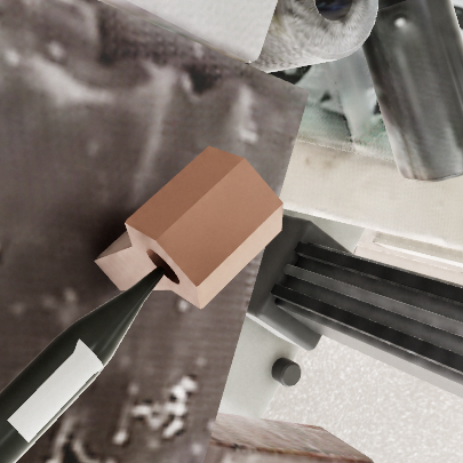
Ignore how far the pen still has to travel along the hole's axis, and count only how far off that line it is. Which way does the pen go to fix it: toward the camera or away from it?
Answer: Away from the camera, 2.0 mm.

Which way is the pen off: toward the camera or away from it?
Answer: Toward the camera, 2.0 mm.

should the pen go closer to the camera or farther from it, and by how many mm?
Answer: farther from the camera, 2.0 mm

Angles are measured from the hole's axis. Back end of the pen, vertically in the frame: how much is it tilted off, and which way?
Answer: 2.1°, down

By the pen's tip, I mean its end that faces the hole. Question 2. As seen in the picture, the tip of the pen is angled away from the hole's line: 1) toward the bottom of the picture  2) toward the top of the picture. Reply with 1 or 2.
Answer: 2

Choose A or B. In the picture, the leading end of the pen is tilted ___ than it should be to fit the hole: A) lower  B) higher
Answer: B

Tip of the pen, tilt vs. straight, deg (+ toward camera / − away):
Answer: -4.8°

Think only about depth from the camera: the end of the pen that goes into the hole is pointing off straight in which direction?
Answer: Away from the camera

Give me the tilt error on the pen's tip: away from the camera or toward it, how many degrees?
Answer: Away from the camera, 4.8°
